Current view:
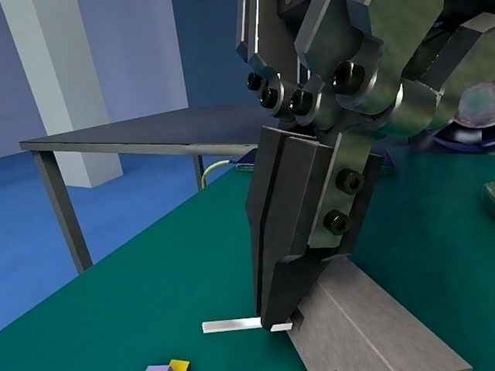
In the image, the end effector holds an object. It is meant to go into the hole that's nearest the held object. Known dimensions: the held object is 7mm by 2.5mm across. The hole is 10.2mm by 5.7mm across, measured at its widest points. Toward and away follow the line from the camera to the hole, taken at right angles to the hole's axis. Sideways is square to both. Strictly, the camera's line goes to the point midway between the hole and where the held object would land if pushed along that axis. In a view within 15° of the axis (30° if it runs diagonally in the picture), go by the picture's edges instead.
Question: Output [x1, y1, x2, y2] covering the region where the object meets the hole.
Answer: [210, 231, 350, 371]
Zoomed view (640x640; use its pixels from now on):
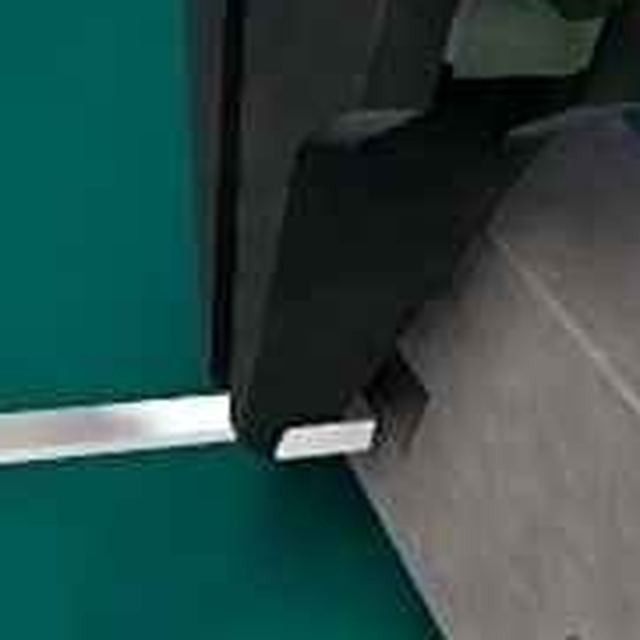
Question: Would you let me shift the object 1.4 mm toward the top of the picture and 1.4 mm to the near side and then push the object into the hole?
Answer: No. Tilt the object's back end 2° toward the top of the picture, pivoting on its leading end. Then make that move, and push it straight in.
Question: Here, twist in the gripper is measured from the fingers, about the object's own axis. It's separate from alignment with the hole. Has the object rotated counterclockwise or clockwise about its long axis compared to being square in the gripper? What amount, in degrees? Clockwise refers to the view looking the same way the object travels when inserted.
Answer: 0°
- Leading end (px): (349,397)
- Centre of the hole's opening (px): (383,374)
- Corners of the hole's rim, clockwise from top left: (363,294), (430,396), (405,462), (342,355)
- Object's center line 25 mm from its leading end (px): (14,427)
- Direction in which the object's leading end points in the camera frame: [0.93, 0.10, 0.36]
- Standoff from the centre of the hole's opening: 2.2 mm
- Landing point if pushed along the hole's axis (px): (375,396)
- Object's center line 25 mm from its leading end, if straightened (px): (18,411)
